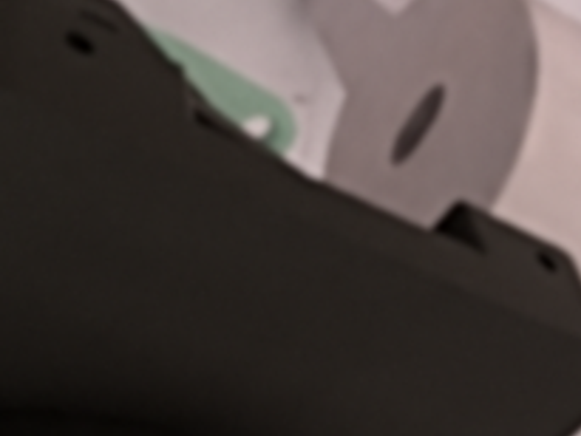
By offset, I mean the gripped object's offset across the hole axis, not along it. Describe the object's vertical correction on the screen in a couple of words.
Move it up

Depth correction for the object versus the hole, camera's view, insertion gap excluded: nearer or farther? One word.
farther

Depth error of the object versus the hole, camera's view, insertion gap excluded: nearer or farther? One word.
nearer
